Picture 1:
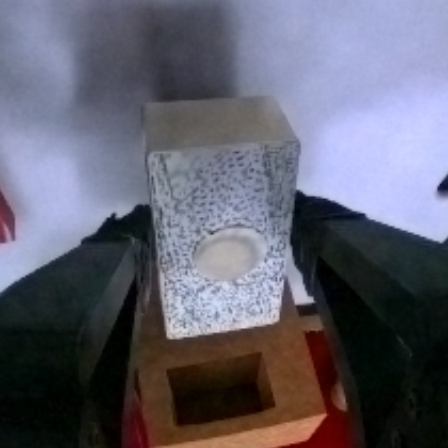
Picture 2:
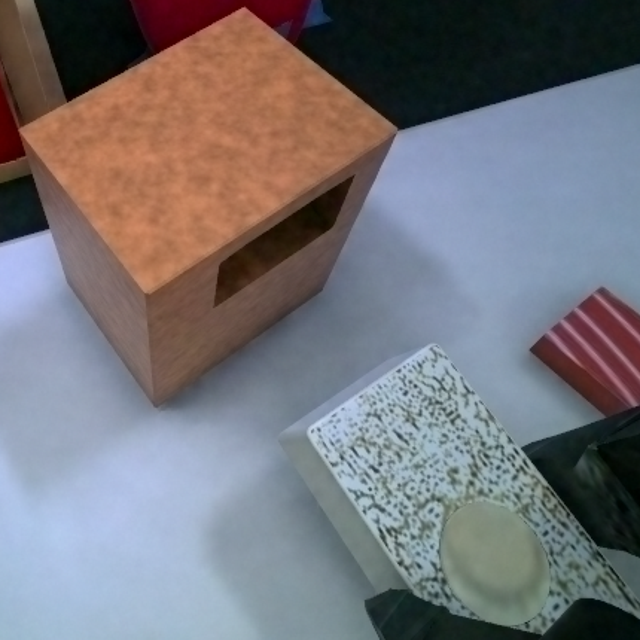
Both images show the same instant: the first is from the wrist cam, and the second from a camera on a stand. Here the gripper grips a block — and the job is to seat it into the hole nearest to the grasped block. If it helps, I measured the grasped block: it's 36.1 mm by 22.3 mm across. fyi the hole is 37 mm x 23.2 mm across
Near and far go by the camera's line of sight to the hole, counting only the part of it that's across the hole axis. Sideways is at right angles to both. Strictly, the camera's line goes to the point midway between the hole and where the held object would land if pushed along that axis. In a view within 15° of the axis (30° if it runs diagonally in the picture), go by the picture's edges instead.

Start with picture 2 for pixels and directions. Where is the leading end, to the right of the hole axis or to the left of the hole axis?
left

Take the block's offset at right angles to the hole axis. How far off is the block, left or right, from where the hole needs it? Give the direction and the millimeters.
10.9 mm left

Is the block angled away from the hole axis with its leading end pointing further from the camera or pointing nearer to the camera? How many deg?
9 degrees nearer

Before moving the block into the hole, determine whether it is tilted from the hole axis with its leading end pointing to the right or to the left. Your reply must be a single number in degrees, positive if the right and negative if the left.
7

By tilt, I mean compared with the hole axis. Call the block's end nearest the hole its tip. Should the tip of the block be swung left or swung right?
It should be swung left.

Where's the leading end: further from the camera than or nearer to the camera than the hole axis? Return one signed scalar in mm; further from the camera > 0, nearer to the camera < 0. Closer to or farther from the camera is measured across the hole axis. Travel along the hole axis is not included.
16.6

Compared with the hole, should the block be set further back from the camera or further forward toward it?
Further forward

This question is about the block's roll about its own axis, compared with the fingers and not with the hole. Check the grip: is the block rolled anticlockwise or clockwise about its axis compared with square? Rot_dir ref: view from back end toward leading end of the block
anticlockwise
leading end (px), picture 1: [217, 306]
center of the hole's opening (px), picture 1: [219, 389]
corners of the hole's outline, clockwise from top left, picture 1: [164, 369], [262, 351], [276, 408], [174, 428]
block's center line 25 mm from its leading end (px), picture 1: [217, 255]
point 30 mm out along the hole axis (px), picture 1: [219, 363]
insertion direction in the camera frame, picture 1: [0.05, 0.64, 0.77]
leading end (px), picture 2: [351, 389]
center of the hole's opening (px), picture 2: [282, 242]
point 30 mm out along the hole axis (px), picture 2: [385, 349]
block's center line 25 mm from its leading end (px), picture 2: [427, 495]
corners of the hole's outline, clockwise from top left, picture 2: [219, 261], [356, 171], [332, 227], [213, 309]
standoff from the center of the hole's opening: 30.6 mm
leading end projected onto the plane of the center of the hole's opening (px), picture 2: [260, 288]
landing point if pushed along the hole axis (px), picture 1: [218, 340]

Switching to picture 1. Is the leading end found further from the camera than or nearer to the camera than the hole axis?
further

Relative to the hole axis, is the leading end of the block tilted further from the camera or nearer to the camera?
nearer

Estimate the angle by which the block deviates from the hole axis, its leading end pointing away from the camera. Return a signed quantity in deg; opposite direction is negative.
-12
